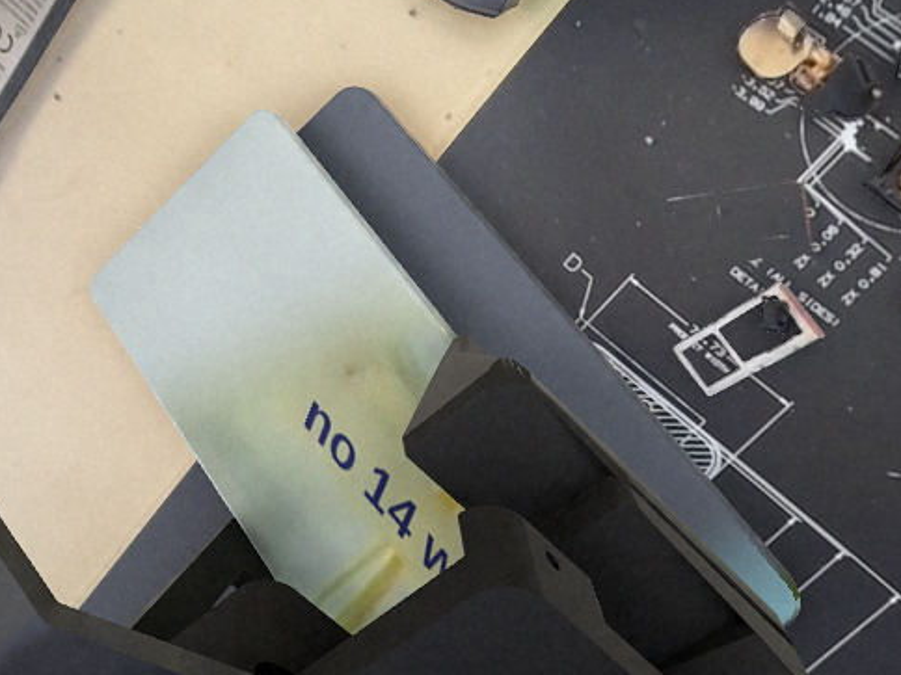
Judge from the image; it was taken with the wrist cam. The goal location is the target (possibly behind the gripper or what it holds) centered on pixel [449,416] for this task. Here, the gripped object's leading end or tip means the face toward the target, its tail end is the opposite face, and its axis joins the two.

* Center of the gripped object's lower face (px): (368, 454)
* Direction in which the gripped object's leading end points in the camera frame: [0.40, 0.04, 0.91]
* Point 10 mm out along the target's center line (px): (441, 427)
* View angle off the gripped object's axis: 24°
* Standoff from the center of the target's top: 17.2 mm
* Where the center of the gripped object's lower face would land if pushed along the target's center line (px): (387, 433)
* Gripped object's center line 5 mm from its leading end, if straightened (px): (362, 461)
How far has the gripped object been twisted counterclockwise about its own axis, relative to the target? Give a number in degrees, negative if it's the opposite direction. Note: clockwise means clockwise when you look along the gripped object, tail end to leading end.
0
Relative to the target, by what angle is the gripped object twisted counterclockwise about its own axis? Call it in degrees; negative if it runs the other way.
0
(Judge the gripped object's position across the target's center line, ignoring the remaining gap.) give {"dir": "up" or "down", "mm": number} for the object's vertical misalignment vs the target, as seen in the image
{"dir": "down", "mm": 6.4}
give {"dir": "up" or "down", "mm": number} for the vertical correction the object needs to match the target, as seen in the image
{"dir": "up", "mm": 6.4}
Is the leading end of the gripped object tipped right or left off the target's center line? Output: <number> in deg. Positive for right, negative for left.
4
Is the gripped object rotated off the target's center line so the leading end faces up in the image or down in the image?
Down
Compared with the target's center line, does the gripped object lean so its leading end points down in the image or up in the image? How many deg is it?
Down, 6°
